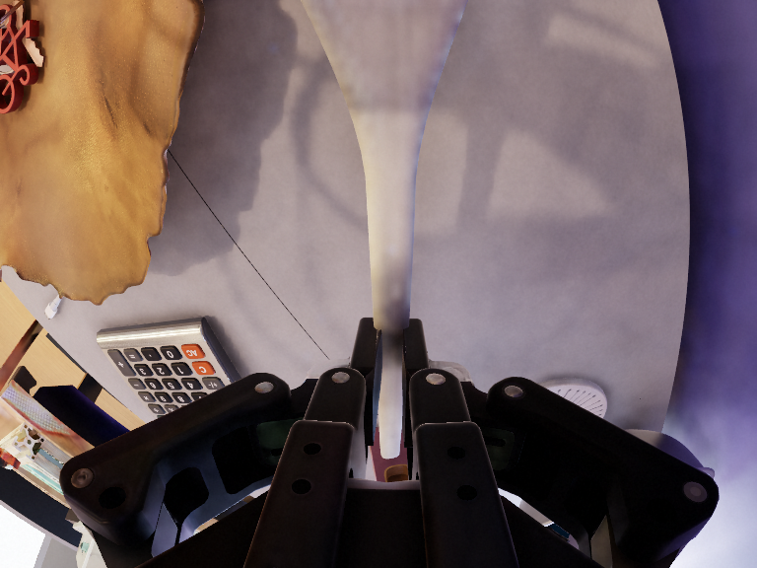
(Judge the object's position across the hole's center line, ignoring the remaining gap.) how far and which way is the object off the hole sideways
5.6 mm left
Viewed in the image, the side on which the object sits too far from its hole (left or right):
Left
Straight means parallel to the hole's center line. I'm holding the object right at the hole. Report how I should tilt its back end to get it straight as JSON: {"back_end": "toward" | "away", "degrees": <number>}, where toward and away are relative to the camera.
{"back_end": "away", "degrees": 6.8}
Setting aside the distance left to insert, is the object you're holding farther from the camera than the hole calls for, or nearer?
Farther
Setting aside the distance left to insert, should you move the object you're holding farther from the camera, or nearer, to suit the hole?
Nearer
